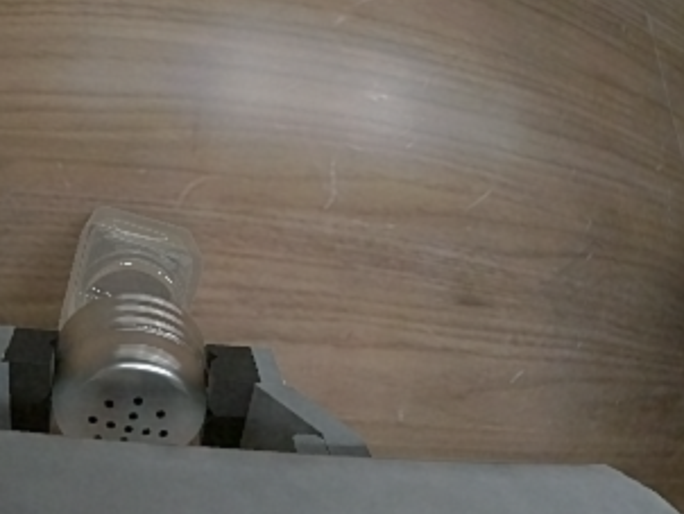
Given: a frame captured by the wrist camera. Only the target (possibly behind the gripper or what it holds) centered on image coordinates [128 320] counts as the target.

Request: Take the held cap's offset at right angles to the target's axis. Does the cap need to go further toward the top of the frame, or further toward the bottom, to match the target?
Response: Further toward the top

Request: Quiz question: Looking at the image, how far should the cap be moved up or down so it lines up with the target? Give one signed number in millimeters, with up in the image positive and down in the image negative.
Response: +4 mm

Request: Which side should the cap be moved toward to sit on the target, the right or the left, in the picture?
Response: left

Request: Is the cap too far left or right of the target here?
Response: right

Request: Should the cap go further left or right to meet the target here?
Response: left

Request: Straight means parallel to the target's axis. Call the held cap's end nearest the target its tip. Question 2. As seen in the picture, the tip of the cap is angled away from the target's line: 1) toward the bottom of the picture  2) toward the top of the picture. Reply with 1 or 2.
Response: 2

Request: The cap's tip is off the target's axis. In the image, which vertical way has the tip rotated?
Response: Up
